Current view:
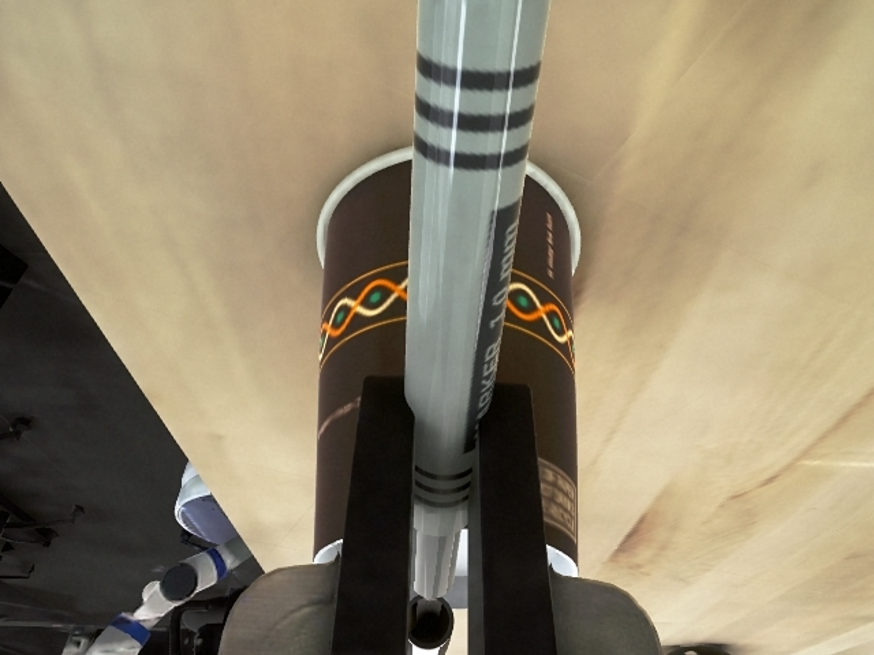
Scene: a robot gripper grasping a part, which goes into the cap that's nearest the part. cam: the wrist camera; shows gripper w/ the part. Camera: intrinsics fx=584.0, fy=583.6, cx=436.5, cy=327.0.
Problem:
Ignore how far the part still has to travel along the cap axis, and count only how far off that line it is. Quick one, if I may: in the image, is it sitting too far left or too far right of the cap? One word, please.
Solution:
left

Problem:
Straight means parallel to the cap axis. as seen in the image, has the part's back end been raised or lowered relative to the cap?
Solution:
it's been raised.
